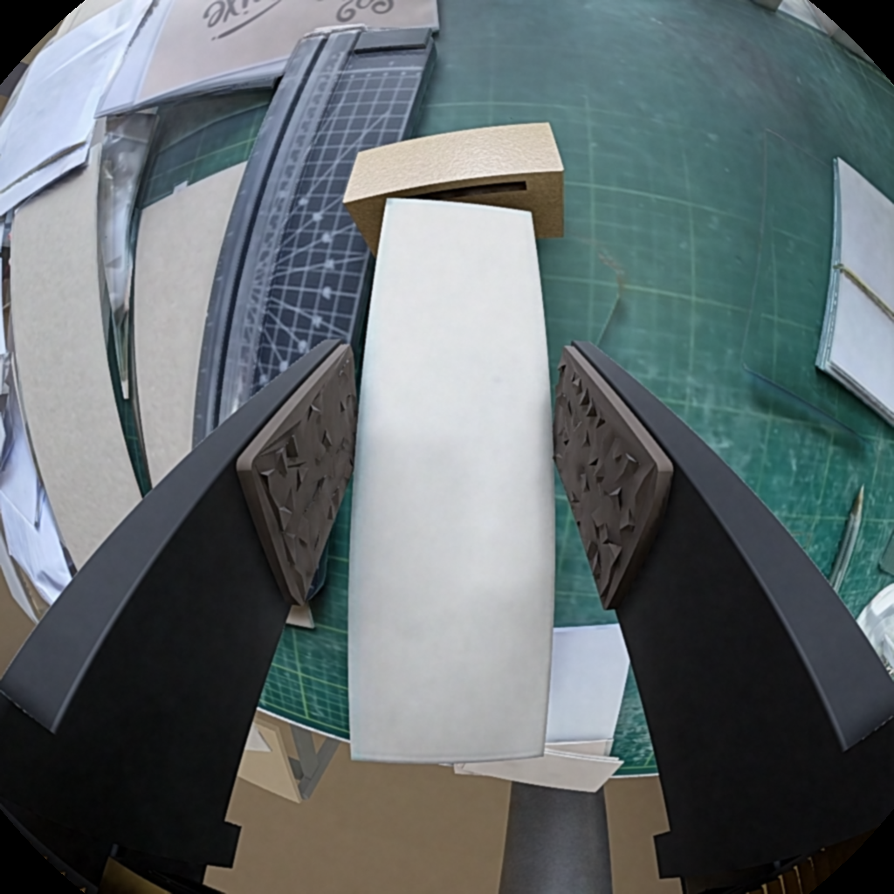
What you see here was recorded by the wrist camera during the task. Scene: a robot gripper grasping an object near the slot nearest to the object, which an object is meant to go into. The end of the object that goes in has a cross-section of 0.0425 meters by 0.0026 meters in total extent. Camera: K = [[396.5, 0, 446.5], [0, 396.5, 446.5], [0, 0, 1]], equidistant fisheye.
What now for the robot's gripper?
Roll the object 17° counterclockwise, as seen from its back end. Shift the object 4 mm farther from the camera. Then push it straight in.

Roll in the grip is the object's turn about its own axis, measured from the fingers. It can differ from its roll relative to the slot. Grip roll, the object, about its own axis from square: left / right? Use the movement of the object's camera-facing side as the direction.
right

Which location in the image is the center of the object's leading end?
(459, 204)

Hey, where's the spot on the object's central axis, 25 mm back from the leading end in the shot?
(458, 263)

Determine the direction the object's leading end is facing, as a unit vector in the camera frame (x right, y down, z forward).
[0.02, -0.96, 0.27]

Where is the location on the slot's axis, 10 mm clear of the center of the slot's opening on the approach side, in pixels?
(457, 211)

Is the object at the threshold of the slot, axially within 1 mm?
no

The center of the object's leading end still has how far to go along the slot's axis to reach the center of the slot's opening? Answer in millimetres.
11 mm

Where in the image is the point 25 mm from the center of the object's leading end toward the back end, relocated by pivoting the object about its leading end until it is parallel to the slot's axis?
(458, 264)

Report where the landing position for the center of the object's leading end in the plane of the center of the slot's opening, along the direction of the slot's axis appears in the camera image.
(459, 183)
